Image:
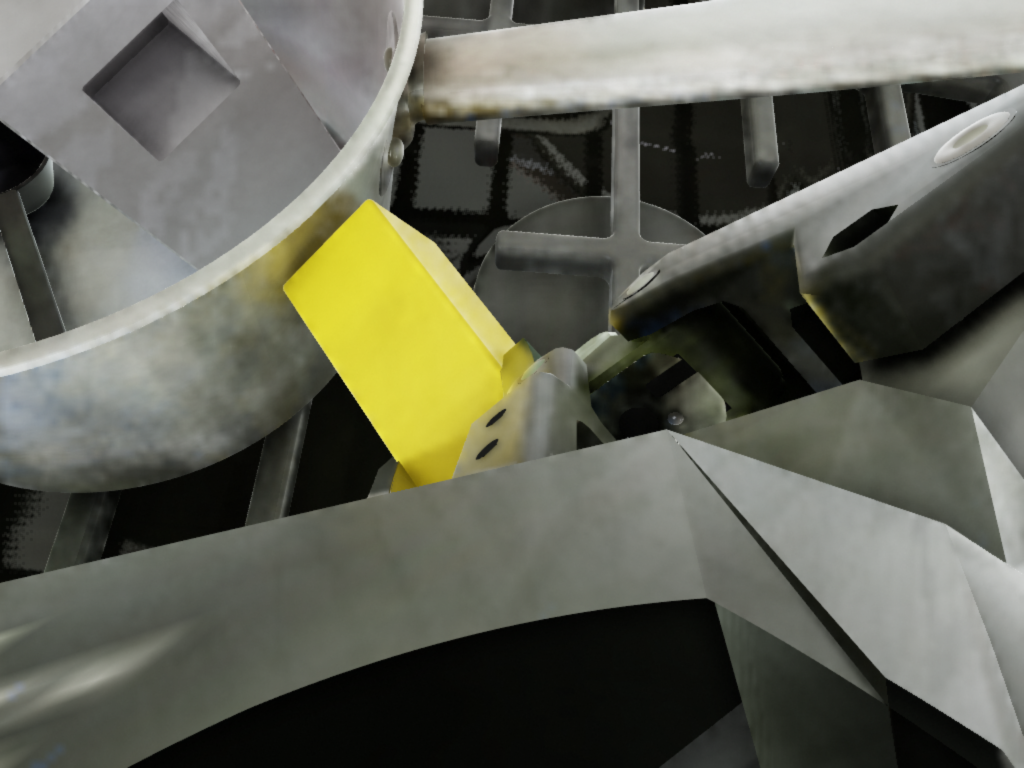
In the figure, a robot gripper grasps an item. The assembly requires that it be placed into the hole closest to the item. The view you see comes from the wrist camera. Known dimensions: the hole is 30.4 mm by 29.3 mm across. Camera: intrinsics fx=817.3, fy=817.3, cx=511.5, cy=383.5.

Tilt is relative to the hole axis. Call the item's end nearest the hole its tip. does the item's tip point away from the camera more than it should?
yes
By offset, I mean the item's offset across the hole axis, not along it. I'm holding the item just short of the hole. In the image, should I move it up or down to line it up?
up
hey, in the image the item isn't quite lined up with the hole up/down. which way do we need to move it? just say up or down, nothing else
up
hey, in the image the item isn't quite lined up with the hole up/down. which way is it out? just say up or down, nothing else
down
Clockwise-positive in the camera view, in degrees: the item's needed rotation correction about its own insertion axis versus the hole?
14°
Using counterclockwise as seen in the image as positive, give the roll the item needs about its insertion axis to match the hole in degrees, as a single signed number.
-14
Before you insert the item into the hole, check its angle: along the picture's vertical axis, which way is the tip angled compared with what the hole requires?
Up
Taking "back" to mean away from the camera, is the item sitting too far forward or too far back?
too far back
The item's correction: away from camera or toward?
Toward the camera.
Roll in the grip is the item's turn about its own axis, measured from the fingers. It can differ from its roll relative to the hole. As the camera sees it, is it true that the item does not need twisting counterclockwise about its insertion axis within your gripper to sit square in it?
Yes
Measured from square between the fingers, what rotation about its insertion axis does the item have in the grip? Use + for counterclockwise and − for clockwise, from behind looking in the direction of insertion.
5°
